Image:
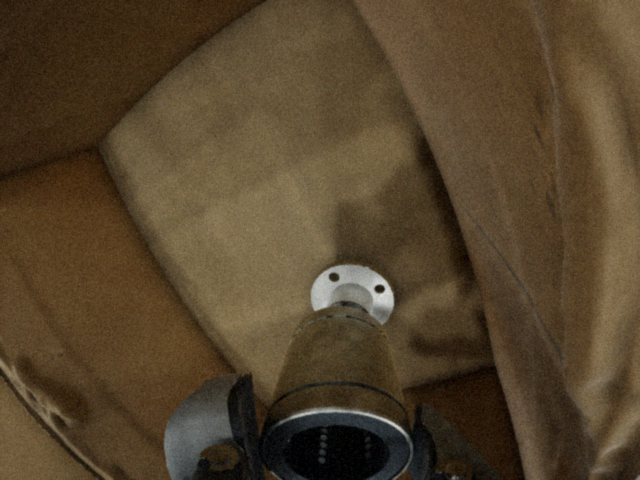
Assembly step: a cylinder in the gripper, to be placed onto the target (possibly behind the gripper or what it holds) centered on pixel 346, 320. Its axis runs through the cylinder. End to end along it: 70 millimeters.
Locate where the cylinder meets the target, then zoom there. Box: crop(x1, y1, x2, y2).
crop(210, 170, 520, 480)
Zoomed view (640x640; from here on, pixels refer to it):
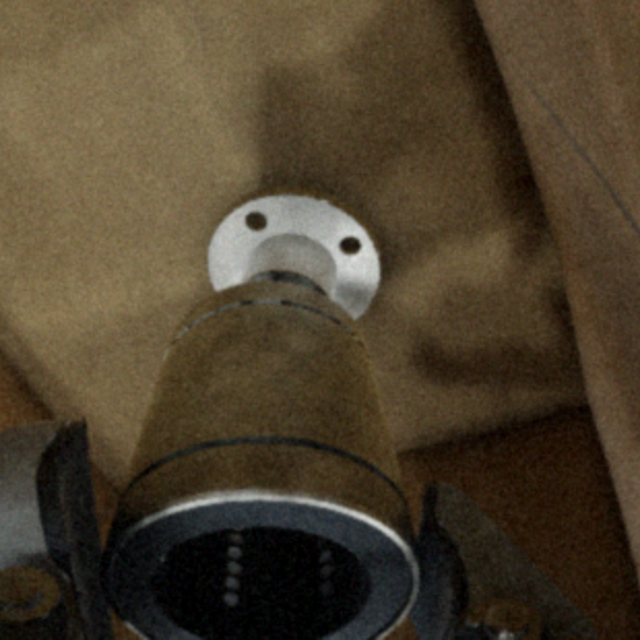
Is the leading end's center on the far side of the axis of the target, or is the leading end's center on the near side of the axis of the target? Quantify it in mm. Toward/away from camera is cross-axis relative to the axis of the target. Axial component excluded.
2 mm to the near side
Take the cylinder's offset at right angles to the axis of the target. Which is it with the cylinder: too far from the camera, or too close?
Too close to the camera, 2 mm.
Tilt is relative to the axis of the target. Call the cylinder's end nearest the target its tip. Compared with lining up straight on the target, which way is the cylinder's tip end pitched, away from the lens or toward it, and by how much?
Away from the lens, 12°
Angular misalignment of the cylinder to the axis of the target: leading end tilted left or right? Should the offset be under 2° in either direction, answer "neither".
left
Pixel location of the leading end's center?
(267, 371)
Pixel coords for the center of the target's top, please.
(282, 311)
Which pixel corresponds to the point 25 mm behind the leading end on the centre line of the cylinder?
(265, 433)
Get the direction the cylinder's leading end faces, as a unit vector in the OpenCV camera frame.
[0.07, -0.21, 0.98]
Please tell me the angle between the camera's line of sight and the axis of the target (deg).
39
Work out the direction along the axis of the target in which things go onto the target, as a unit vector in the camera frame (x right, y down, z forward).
[0.22, -0.38, 0.90]
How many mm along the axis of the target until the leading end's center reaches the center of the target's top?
27 mm
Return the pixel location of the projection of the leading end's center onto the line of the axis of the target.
(266, 376)
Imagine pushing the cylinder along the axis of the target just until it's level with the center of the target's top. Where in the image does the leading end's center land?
(283, 307)
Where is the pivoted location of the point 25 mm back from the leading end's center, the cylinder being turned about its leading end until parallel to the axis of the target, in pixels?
(247, 446)
